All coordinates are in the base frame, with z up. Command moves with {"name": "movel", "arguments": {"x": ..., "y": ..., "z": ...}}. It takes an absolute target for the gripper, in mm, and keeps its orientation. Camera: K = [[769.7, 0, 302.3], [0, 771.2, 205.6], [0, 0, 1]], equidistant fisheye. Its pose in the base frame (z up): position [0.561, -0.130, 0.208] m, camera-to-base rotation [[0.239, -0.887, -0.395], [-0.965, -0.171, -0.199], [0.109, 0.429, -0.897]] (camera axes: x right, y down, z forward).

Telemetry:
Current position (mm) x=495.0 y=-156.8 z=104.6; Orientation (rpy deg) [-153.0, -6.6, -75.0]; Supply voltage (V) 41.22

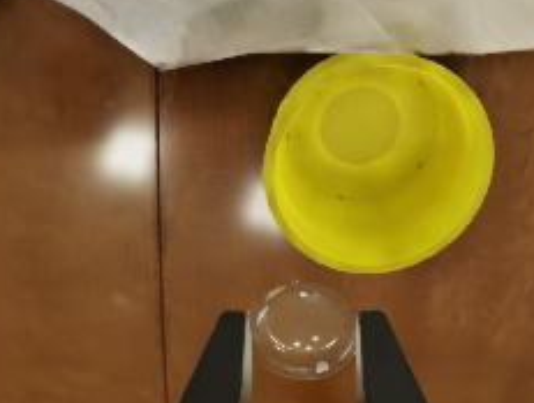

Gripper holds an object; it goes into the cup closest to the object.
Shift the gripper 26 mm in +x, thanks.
{"name": "movel", "arguments": {"x": 521.0, "y": -156.8, "z": 104.6}}
